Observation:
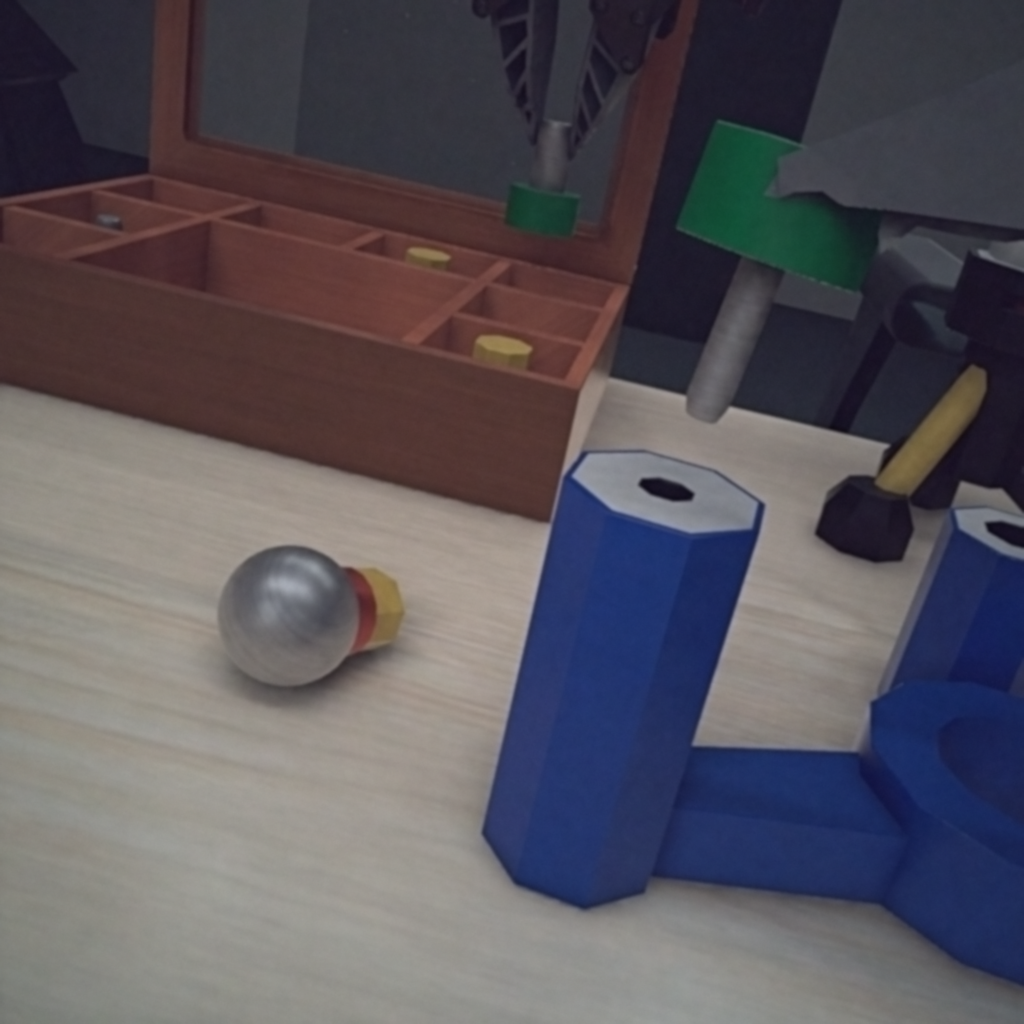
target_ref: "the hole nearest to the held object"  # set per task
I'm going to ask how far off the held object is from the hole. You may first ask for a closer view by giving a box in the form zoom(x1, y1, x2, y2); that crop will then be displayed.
zoom(480, 260, 890, 670)
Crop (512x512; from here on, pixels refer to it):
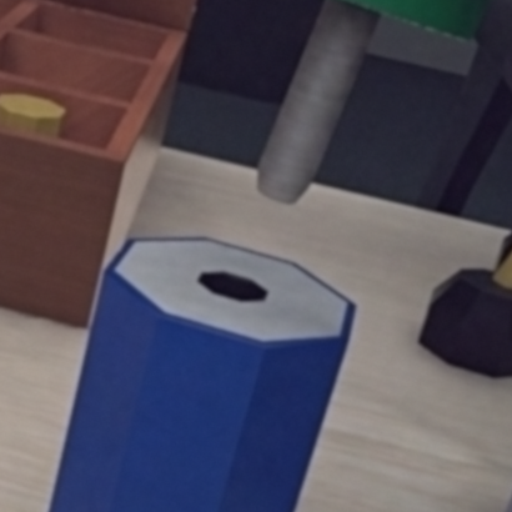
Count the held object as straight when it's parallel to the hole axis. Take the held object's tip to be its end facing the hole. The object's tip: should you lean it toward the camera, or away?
away
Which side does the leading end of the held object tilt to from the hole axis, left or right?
Left
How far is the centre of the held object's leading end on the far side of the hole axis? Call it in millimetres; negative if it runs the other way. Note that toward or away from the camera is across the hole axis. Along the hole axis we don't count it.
-6.3
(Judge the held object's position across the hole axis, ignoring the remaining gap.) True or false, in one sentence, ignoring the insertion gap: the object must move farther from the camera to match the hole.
True, it must move farther from the camera.
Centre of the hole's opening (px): (232, 286)
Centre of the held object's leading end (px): (275, 197)
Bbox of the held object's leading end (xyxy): [253, 187, 297, 206]
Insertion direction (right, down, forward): [-0.19, 0.89, 0.41]
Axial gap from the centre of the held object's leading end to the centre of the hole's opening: 16.6 mm
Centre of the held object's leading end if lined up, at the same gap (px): (261, 180)
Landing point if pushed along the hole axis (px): (244, 306)
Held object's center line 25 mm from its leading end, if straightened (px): (325, 17)
